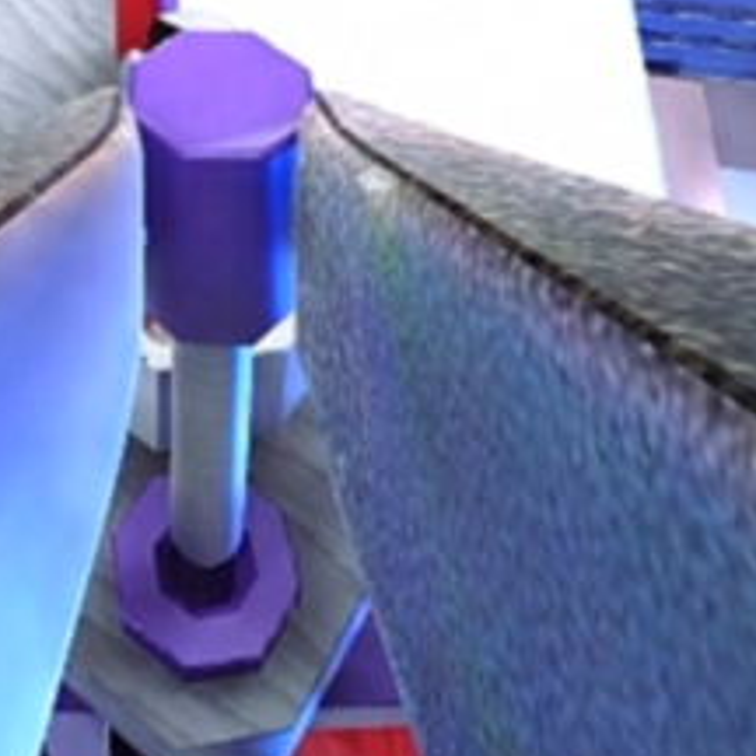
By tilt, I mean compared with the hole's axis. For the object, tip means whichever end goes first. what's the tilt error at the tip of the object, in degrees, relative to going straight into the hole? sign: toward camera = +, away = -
+6.6°
